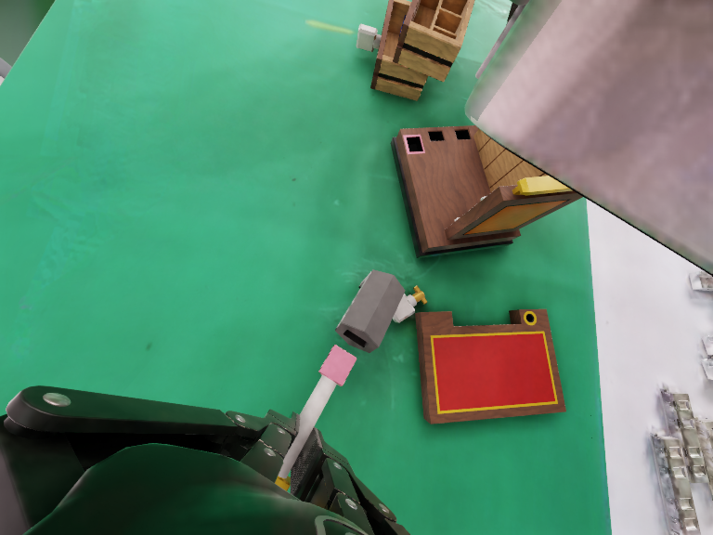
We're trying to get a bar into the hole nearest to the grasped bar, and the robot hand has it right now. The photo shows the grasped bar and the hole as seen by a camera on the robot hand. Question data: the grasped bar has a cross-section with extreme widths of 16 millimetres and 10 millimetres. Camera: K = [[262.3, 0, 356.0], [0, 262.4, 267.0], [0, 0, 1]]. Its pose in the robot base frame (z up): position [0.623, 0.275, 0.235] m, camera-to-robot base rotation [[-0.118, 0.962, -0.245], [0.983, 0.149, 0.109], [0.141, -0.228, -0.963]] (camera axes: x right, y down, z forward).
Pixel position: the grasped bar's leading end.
(344, 351)
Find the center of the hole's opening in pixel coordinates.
(355, 338)
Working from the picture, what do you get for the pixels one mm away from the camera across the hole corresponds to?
0.6
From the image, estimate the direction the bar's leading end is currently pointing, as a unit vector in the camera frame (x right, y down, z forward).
[0.48, -0.76, 0.43]
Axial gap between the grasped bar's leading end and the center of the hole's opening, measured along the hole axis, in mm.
11.1 mm
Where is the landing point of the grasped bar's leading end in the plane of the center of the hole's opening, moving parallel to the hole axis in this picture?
(353, 336)
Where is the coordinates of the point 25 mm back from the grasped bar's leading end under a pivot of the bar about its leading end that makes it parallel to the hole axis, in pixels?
(323, 390)
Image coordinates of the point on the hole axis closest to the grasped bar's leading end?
(347, 353)
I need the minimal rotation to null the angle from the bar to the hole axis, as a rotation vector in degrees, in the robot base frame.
[-4, -9, -1]
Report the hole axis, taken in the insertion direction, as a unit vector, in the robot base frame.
[-0.85, 0.40, -0.34]
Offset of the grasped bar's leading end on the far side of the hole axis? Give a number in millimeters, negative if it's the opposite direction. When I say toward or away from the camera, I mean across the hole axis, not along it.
-0.6
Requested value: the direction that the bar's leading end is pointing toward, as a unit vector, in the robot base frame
[-0.90, 0.41, -0.17]
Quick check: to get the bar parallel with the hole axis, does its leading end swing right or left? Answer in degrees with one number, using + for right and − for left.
0
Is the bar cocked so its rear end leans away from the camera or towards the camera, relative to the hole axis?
away
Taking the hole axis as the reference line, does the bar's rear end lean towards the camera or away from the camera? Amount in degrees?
10 deg away
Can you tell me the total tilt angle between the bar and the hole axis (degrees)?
10
